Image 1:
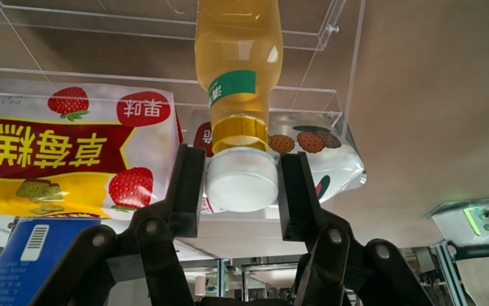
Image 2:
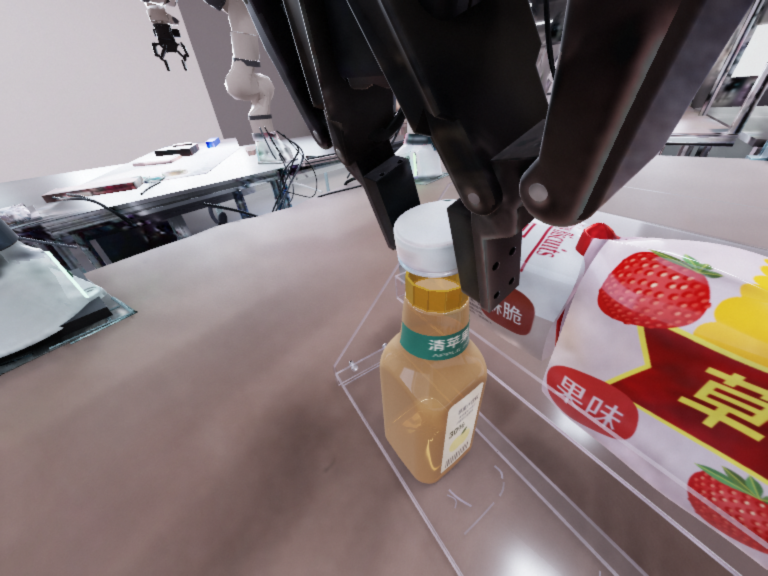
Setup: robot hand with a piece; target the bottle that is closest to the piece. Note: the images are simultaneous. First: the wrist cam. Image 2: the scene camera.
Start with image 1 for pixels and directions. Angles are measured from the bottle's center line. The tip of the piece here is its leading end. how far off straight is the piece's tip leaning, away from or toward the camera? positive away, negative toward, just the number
+12°
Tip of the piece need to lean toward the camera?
Yes
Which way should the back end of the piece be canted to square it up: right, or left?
It should be canted right.
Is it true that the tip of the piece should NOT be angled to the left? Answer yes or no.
no
